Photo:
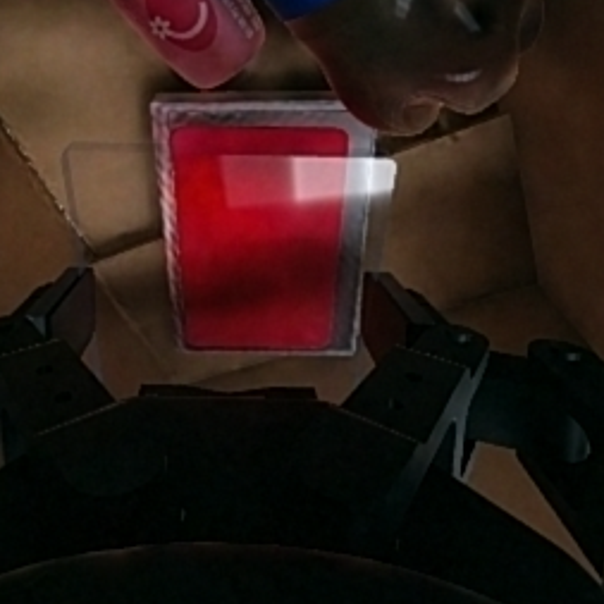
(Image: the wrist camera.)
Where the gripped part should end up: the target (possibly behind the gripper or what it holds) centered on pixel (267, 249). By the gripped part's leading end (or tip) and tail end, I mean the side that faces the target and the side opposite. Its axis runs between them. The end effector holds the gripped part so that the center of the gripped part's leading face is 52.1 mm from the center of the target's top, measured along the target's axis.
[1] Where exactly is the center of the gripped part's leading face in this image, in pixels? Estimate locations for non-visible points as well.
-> (230, 332)
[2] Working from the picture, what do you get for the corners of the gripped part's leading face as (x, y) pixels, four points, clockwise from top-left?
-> (66, 141), (404, 147), (341, 461), (113, 454)
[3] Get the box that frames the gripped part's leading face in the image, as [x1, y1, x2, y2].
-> [66, 141, 404, 461]
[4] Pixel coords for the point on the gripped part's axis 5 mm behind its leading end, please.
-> (230, 344)
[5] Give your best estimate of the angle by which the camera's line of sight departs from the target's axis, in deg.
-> 37
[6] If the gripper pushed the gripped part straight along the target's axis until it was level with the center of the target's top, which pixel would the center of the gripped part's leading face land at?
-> (231, 235)
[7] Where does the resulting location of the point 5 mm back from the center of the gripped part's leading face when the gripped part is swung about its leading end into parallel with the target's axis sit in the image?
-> (230, 344)
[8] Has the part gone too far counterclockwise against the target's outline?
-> No
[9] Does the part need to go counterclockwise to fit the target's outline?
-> Yes
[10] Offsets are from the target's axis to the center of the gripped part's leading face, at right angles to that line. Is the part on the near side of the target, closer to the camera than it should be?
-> Yes
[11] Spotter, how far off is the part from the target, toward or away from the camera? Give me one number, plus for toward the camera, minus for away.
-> +7.7 mm
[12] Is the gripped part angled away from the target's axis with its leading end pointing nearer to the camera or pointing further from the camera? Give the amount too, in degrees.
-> 0°
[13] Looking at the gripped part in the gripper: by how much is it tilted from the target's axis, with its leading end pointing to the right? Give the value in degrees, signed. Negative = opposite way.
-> 0
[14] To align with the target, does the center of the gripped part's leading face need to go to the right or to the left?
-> right
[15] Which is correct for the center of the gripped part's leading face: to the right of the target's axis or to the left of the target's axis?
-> left
